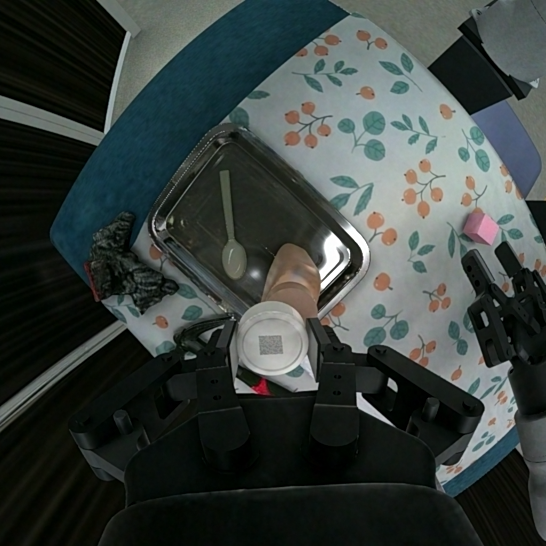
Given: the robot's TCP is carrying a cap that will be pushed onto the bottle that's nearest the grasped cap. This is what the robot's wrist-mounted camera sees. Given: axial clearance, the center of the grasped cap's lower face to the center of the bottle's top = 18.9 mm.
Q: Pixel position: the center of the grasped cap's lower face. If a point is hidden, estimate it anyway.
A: [271, 332]
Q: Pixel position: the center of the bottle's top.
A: [290, 314]
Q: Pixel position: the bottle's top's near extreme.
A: [291, 287]
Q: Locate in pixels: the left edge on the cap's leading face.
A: [237, 332]
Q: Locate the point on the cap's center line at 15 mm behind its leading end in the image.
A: [272, 343]
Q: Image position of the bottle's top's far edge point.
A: [290, 339]
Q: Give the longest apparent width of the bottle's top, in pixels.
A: 54 px
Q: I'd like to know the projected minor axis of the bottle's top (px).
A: 50 px
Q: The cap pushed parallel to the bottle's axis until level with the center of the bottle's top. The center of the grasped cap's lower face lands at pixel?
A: [272, 321]
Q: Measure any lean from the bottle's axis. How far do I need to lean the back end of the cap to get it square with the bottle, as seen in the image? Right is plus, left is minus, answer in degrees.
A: -3.5°
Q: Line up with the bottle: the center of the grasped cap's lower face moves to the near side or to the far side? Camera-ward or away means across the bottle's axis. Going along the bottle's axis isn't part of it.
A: Near side
